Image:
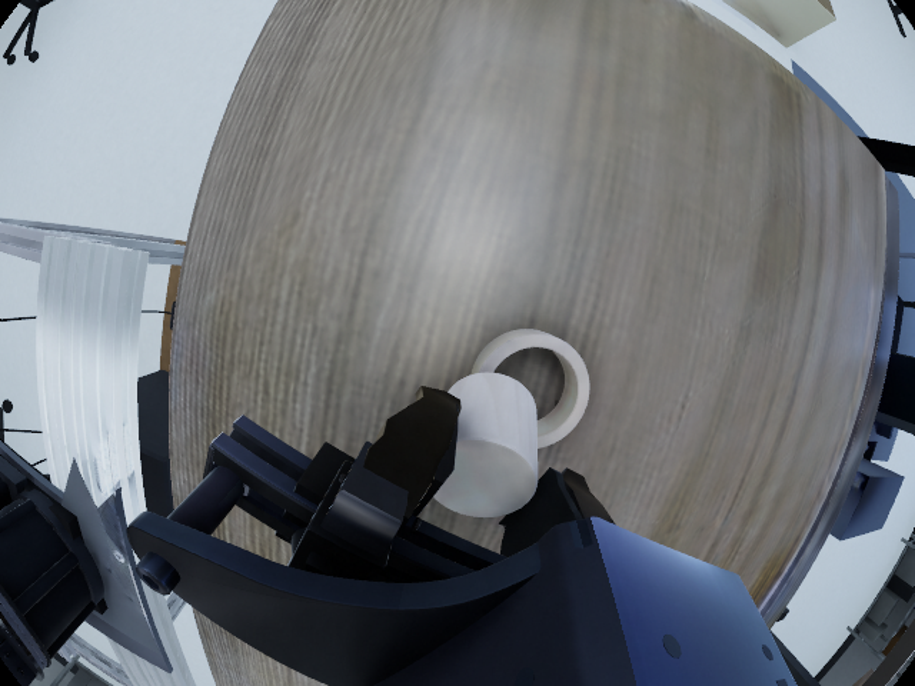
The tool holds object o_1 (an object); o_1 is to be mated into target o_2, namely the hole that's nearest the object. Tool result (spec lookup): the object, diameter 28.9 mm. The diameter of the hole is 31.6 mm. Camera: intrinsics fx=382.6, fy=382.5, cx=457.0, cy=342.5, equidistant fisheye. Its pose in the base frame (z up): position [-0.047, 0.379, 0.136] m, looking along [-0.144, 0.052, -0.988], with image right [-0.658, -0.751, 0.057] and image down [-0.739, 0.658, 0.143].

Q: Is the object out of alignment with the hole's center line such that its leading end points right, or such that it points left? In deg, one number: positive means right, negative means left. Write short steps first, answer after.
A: Leading end at (489, 412)
30 mm back along its center line: (478, 482)
If it were straight, that would be at (506, 452)
The difference has a component of 25.8 px left
At about 4.13 px/mm, that's 25.8 / 4.13 = 6.2 mm
Its back end leans asin(6.2 / 30) = 12° that way, so its leading end points right
Final answer: 12

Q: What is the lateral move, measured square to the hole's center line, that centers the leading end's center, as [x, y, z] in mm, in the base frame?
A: [-8.7, -14.1, 0.0]

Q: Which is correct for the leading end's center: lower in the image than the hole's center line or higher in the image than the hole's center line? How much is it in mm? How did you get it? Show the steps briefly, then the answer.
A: Leading end at (489, 412), hole at (534, 394)
Gap along the axis ≈ 9.0 mm
Pushed straight in, it lands at (485, 403)
Its miss has a component of 8.0 px down in the image
Scale that way ≈ 2.87 px/mm
Offset = 8.0 / 2.87 = 2.8 mm
Final answer: Lower, 2.8 mm

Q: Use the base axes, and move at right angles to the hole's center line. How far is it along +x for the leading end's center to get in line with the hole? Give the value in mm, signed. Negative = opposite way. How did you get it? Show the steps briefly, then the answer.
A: Move right ≈ 16.3 mm, along [-0.66, -0.75, 0.00]
Move down in the image ≈ -2.8 mm, along [-0.75, 0.66, 0.00]
x: 16.3 × -0.66 + -2.8 × -0.75 = -8.7 mm
Final answer: -8.7

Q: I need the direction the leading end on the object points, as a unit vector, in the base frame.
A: [0.09, -0.35, -0.93]

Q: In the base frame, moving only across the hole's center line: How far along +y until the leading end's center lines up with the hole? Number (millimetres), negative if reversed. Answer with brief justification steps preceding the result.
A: Move right ≈ 16.3 mm, along [-0.66, -0.75, 0.00]
Move down in the image ≈ -2.8 mm, along [-0.75, 0.66, 0.00]
y: 16.3 × -0.75 + -2.8 × 0.66 = -14.1 mm
Final answer: -14.1

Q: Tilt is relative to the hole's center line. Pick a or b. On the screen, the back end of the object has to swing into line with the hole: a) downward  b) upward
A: b

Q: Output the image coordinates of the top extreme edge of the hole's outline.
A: (536, 347)

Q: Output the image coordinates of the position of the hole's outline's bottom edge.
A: (531, 438)

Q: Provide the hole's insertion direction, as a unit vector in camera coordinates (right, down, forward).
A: [-0.06, -0.14, 0.99]

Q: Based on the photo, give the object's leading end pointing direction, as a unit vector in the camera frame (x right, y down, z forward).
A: [0.16, -0.43, 0.89]
